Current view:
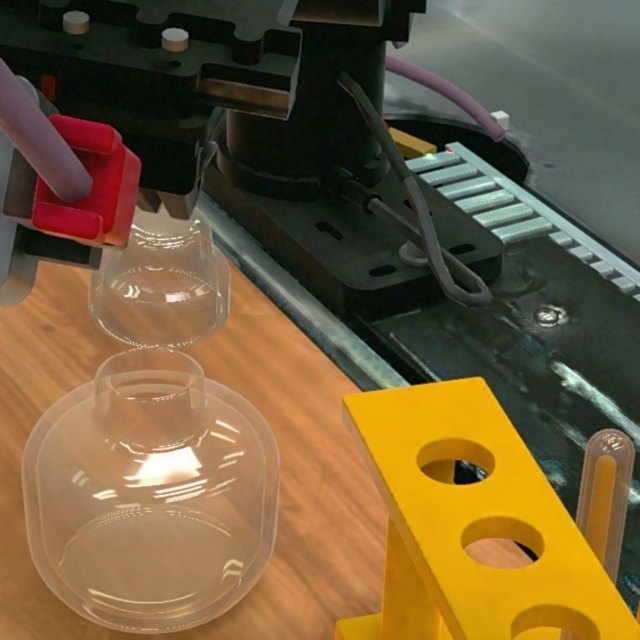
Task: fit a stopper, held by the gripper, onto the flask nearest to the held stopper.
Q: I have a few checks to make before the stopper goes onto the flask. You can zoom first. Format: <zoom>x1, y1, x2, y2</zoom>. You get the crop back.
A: <zoom>20, 160, 320, 460</zoom>
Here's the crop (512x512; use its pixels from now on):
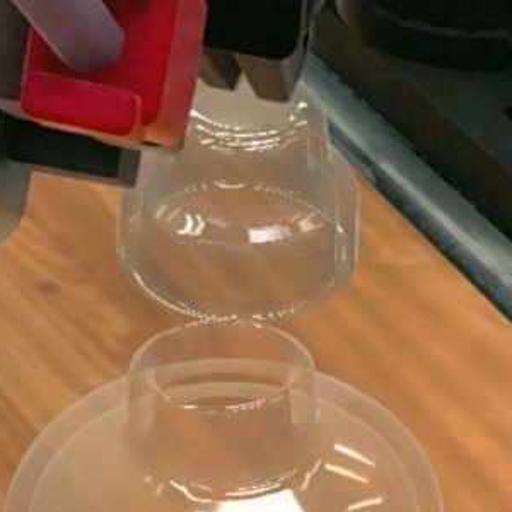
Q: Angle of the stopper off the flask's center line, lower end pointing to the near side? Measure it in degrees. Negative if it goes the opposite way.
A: -6
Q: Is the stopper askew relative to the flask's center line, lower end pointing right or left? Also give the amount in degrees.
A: Left, 3°
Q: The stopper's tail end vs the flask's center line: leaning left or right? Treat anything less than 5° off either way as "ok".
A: ok
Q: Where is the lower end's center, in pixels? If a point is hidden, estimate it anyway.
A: (236, 252)
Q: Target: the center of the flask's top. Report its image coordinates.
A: (221, 362)
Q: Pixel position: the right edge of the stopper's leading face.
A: (357, 255)
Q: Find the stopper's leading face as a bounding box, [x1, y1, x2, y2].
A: [116, 181, 356, 328]
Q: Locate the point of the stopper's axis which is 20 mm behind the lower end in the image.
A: (241, 152)
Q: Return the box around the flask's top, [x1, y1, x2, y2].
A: [131, 314, 310, 413]
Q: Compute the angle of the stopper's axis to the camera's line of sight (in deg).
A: 53°
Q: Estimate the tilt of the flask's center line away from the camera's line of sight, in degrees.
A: 56°
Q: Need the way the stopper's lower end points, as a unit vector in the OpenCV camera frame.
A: [-0.09, 0.79, 0.61]
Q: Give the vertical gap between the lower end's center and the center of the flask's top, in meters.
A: 0.0209 m
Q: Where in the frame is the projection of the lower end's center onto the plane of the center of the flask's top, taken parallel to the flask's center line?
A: (238, 360)
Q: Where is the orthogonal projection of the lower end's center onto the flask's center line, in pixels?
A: (219, 254)
